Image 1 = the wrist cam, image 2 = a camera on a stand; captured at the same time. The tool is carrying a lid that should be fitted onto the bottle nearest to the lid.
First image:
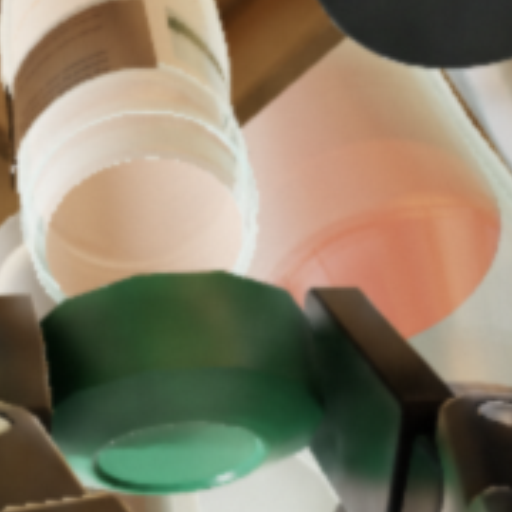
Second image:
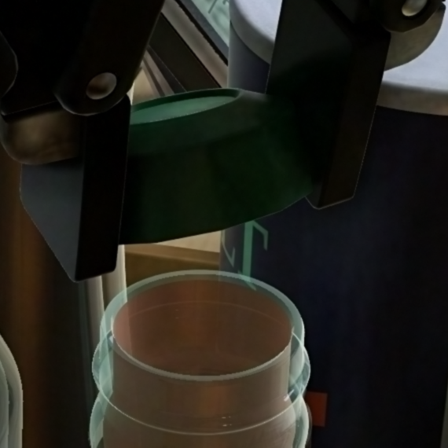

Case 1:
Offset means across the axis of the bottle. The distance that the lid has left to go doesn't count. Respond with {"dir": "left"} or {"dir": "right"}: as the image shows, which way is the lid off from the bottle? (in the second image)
{"dir": "left"}
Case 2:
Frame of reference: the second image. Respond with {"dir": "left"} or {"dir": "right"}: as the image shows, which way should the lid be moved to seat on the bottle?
{"dir": "right"}
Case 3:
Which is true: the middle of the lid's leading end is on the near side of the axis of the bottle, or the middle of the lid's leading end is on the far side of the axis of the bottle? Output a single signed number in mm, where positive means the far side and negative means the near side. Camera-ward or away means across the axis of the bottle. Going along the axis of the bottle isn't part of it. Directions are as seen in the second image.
2.1
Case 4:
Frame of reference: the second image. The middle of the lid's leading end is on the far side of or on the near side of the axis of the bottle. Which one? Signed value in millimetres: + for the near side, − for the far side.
-2.1
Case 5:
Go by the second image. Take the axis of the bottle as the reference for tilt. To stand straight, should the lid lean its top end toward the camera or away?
toward
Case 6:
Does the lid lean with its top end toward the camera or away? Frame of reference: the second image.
away
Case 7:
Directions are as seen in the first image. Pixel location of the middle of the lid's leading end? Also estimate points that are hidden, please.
(161, 347)
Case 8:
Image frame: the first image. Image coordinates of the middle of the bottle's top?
(143, 247)
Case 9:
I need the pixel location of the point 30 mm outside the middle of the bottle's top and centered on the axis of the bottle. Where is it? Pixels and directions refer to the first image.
(163, 372)
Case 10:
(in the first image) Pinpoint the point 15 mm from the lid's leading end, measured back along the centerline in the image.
(174, 443)
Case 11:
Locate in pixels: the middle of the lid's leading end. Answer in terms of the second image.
(193, 208)
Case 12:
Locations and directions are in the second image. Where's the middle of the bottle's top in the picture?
(202, 322)
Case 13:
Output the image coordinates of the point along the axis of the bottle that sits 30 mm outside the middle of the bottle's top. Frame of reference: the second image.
(208, 168)
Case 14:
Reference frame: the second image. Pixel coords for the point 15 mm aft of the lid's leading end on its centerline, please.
(175, 121)
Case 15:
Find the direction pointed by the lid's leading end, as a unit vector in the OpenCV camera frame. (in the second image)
[0.18, 0.96, 0.22]
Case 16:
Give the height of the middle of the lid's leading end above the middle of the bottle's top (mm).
21.2 mm
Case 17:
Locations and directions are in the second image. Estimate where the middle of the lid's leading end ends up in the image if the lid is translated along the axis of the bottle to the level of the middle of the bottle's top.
(190, 315)
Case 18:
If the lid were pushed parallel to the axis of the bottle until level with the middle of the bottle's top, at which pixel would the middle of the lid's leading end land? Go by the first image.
(147, 262)
